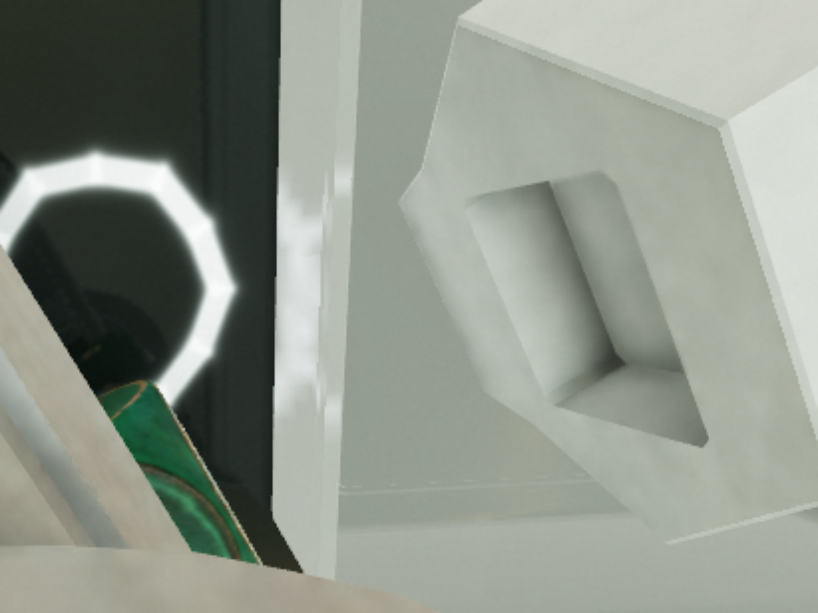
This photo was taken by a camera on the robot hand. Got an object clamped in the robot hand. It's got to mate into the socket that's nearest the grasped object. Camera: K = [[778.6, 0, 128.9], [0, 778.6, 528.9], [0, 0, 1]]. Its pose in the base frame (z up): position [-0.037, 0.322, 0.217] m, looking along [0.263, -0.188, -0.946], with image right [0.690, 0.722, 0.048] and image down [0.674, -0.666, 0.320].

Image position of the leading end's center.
[215, 483]
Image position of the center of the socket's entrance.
[572, 310]
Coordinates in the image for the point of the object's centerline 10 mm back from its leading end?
[172, 508]
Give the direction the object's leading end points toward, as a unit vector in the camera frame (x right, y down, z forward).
[0.85, -0.50, -0.13]
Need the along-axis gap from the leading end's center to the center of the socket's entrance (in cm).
7.70 cm
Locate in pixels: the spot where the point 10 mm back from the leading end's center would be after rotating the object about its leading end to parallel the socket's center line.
[172, 508]
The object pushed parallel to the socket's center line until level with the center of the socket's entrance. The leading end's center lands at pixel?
[569, 275]
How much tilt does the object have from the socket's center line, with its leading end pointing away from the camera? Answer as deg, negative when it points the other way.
0
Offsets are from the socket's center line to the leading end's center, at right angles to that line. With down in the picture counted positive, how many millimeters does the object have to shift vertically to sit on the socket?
6.3 mm
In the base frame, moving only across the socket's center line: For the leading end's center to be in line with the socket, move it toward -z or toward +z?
-z
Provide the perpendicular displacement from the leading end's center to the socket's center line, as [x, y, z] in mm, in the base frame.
[7.7, -1.7, -3.7]
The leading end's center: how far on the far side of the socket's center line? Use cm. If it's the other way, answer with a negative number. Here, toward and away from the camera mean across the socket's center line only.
-0.60
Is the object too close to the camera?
Yes.
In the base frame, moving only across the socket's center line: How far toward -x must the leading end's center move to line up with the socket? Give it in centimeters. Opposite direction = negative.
-0.77
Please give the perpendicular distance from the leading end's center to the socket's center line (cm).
0.87 cm
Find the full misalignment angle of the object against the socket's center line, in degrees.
0°
